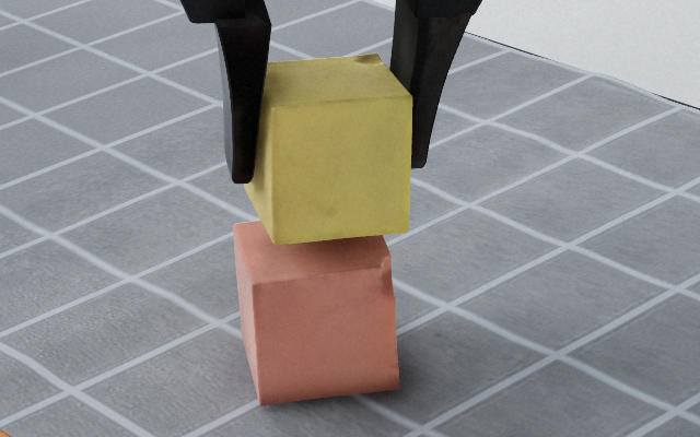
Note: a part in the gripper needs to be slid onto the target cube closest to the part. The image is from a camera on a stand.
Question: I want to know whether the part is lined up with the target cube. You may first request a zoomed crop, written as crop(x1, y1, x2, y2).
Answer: crop(130, 0, 520, 390)
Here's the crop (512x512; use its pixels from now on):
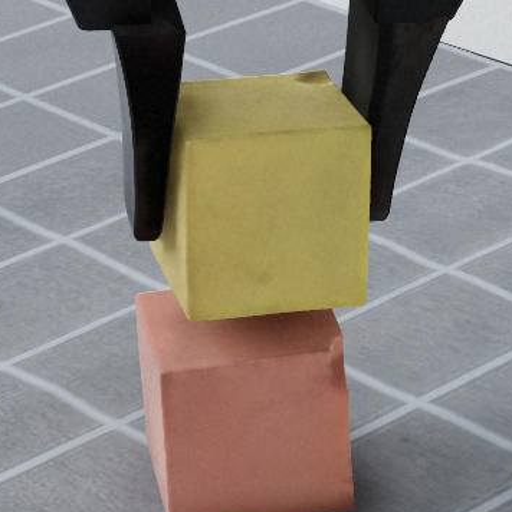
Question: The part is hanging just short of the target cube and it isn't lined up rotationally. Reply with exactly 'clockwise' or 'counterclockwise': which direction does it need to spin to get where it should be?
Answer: clockwise
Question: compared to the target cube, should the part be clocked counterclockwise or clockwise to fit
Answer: clockwise
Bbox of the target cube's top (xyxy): [133, 267, 352, 372]
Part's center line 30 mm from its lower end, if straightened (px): (247, 129)
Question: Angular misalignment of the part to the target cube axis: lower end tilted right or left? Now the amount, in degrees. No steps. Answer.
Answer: Left, 5°
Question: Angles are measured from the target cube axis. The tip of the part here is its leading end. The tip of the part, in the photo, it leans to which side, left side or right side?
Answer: left
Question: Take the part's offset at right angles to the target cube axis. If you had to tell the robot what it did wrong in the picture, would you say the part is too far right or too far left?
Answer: I'd say it's too far right.
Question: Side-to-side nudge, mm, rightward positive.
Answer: -3.6 mm
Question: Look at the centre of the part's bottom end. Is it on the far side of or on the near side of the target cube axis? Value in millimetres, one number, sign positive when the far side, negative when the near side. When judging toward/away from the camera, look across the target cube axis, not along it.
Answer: 0.5
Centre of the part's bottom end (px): (256, 277)
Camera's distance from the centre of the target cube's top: 50.2 cm
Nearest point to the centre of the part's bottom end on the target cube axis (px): (237, 280)
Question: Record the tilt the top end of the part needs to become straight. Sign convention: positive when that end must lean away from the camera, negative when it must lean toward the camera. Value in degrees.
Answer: -2°
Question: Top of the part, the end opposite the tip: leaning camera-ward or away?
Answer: Away
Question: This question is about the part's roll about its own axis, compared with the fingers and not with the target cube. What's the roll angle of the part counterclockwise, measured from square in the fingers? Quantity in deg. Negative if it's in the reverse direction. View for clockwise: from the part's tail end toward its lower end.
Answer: 6
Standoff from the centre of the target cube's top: 8.0 mm
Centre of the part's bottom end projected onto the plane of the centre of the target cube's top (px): (259, 315)
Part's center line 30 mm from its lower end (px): (260, 127)
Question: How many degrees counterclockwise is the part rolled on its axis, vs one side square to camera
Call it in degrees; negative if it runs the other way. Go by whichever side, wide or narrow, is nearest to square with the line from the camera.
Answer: 14
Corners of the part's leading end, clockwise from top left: (148, 247), (320, 235), (370, 308), (187, 323)
